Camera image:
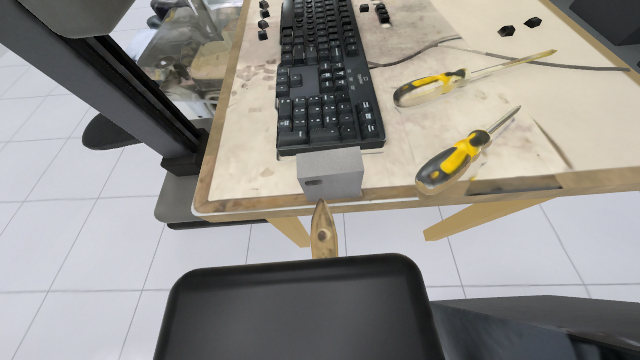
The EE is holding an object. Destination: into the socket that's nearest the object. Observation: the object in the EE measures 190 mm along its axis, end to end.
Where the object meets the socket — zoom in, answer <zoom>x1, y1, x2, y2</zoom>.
<zoom>260, 170, 370, 280</zoom>
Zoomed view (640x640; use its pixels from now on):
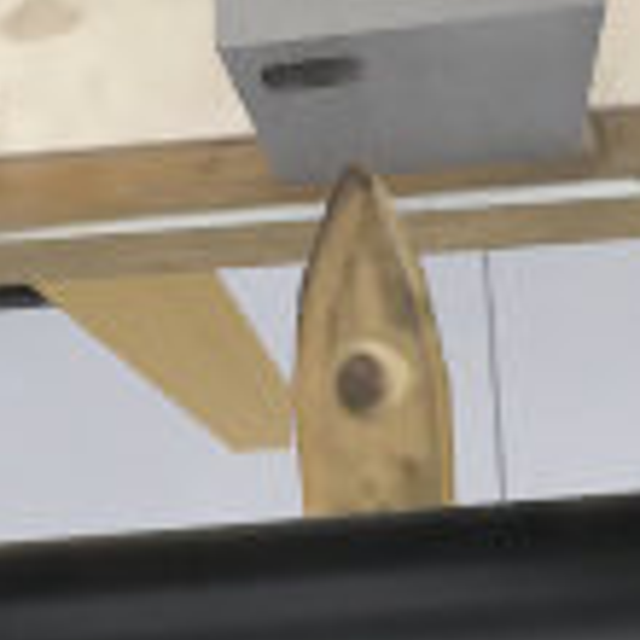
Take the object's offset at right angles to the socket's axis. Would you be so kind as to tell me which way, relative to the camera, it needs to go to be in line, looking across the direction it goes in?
Toward the camera
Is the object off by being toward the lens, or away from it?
Away from the lens, 8.9 mm.
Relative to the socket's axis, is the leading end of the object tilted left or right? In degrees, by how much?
0 deg
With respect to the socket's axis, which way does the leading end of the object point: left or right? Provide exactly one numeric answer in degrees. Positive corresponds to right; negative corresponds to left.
0
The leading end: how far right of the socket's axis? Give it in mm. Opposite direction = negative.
5.1
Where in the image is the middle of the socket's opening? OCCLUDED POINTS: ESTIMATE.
(314, 74)
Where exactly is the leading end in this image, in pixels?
(355, 164)
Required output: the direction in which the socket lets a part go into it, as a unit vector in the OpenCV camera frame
[-0.08, -0.89, 0.45]
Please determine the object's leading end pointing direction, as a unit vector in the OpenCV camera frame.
[-0.07, -0.92, 0.38]
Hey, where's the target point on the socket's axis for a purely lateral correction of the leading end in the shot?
(319, 145)
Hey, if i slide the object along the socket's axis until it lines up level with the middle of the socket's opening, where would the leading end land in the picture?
(349, 96)
